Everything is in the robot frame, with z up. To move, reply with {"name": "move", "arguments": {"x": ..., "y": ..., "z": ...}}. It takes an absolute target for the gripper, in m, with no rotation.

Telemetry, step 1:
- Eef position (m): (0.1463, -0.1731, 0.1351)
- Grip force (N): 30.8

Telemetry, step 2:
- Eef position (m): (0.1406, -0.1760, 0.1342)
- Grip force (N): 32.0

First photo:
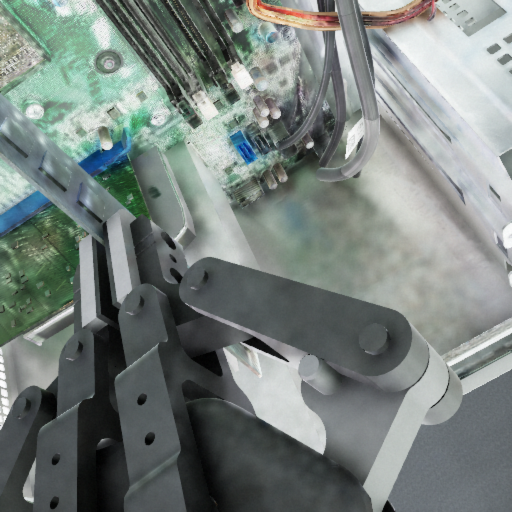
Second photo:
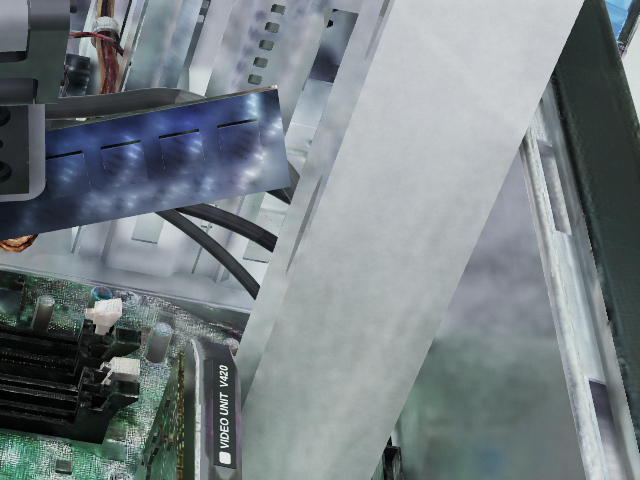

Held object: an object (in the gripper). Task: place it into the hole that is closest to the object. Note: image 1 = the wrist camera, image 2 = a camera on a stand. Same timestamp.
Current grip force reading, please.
32.0 N
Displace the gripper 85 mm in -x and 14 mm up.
{"name": "move", "arguments": {"x": 0.0556, "y": -0.1760, "z": 0.1482}}
